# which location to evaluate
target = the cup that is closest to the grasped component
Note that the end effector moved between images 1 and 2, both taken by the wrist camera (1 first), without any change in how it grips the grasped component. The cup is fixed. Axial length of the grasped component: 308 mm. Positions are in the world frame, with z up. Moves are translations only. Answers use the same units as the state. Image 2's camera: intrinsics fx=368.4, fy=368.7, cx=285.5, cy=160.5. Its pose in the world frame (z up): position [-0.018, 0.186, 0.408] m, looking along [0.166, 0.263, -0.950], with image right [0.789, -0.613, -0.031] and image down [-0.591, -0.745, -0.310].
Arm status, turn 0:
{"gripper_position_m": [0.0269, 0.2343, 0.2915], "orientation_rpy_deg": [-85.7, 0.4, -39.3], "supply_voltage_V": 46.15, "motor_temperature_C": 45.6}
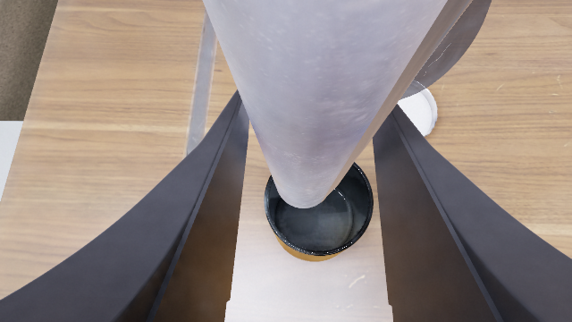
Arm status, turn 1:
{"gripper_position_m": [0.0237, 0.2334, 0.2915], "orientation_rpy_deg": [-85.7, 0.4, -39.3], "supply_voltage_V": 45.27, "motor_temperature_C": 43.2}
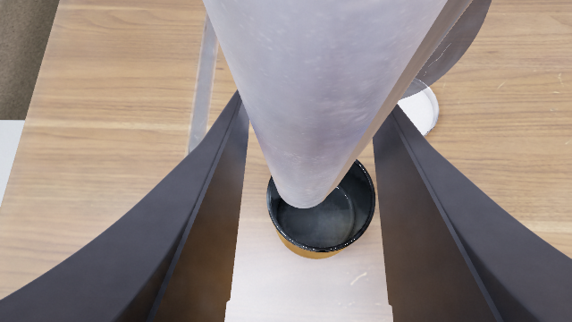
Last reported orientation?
[-85.7, 0.4, -39.3]
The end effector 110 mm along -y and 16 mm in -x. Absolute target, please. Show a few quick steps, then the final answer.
Now at [0.0237, 0.2334, 0.2915]
Move by [-0.0160, -0.1100, 0.0000]
x: 0.0237 - 0.0160 = 0.0077
y: 0.2334 - 0.1100 = 0.1234
z: 0.2915 + 0.0000 = 0.2915
Answer: [0.0077, 0.1234, 0.2915]
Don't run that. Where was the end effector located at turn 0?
[0.0269, 0.2343, 0.2915]
